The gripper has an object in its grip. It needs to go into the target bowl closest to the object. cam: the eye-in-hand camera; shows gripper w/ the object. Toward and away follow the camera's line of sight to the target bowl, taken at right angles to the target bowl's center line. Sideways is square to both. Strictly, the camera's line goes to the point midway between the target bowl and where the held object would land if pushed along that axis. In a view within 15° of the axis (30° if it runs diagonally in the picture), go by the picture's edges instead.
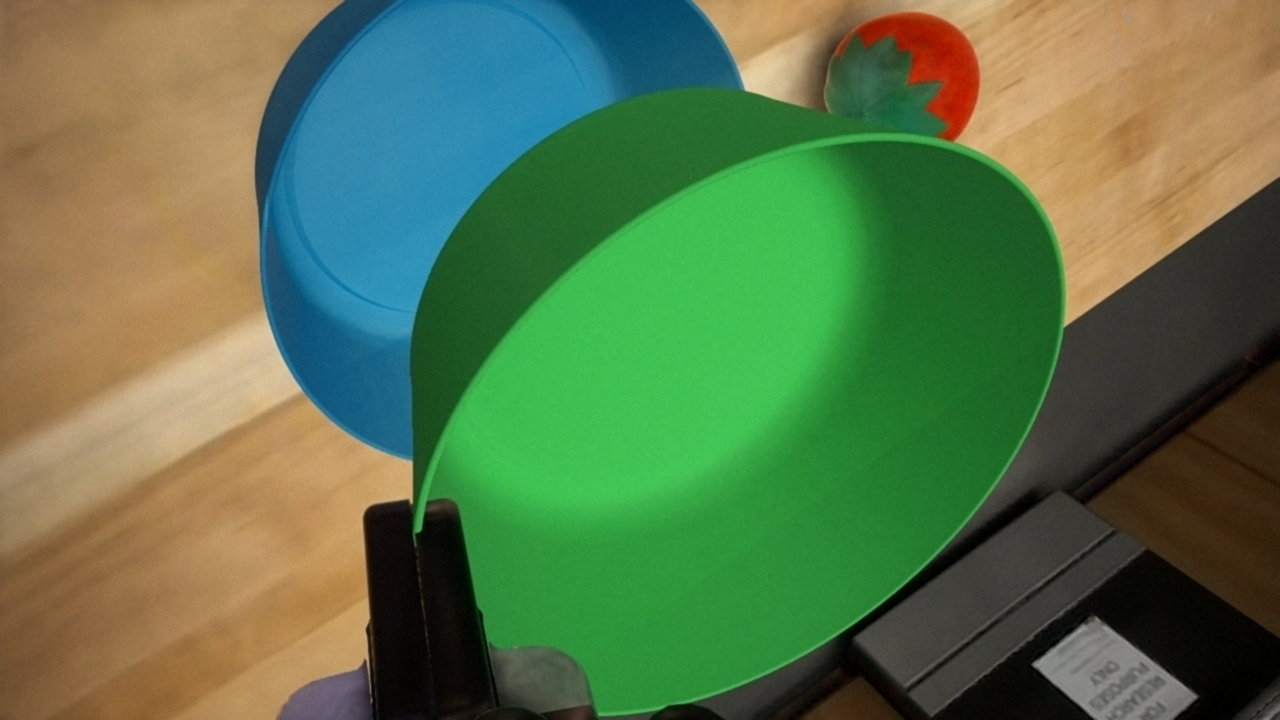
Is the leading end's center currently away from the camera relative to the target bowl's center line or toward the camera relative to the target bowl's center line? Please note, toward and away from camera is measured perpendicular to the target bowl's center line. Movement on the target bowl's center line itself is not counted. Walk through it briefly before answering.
Leading end at [648, 317], target bowl at [538, 235]
Gap along the axis ≈ 37.5 mm
Pushed straight in, it lands at [556, 244]
Its miss has a component of 19.4 px away from the camera
Scale that way ≈ 3.6 px/mm
Offset = 19.4 / 3.6 = 5.4 mm
=> Away
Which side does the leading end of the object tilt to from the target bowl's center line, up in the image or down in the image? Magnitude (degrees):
Up, 9 degrees
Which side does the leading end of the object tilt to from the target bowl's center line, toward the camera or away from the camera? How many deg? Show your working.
If it were straight, the object would be seen about 45° from end-on
It's seen about 43° from end-on
Its back end leans 45 - 43 = 2° toward the camera, so its leading end points away from the camera
=> Away, 2 degrees
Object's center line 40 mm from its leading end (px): [748, 443]
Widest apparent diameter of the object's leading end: 489 px
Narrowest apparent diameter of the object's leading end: 358 px
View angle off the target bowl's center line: 37 degrees
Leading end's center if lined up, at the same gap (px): [630, 308]
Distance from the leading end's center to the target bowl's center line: 5.5 mm
